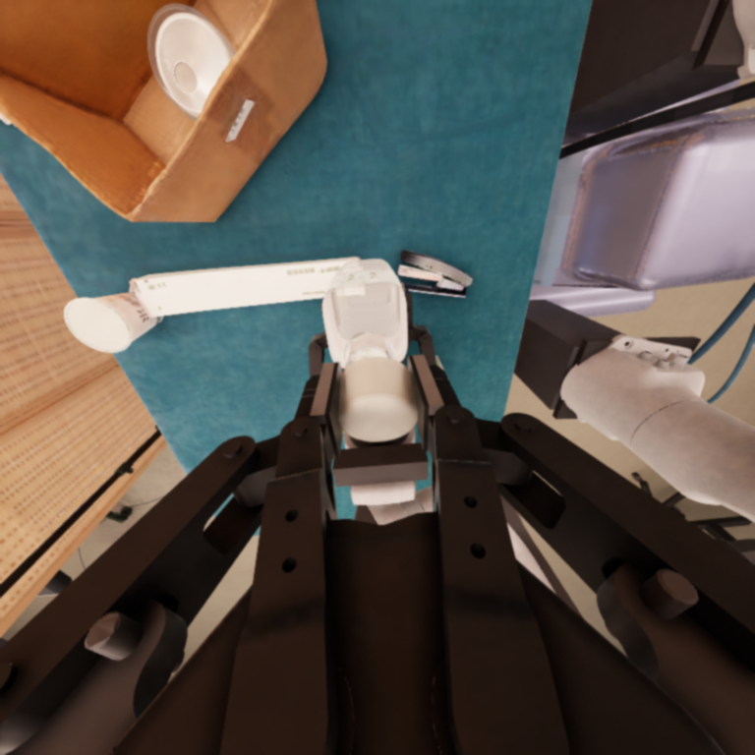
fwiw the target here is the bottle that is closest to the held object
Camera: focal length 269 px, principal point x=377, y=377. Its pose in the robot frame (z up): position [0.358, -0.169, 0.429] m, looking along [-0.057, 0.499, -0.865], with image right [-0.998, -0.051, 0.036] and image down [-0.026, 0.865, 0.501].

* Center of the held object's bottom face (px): x=376, y=383
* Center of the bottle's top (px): x=369, y=368
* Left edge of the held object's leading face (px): x=339, y=385
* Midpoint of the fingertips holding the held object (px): x=375, y=384
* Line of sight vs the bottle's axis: 28°
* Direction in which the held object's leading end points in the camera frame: [-0.05, -0.73, 0.69]
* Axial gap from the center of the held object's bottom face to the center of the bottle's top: 19.3 mm
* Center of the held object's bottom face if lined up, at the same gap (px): x=370, y=388
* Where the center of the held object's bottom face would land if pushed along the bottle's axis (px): x=374, y=363

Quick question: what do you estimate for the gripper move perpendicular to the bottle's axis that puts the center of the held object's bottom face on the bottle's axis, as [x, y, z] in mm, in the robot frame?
[2.5, 2.8, 0.0]

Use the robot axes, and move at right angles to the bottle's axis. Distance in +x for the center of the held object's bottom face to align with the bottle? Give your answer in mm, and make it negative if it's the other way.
2.5

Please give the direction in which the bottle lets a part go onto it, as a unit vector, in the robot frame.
[0.00, 0.00, -1.00]

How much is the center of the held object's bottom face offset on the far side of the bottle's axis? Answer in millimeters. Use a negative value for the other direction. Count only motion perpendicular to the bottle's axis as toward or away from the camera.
-2.6

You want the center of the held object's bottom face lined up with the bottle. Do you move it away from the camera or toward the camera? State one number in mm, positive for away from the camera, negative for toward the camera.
2.6

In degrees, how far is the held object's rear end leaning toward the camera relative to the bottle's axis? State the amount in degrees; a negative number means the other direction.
-17
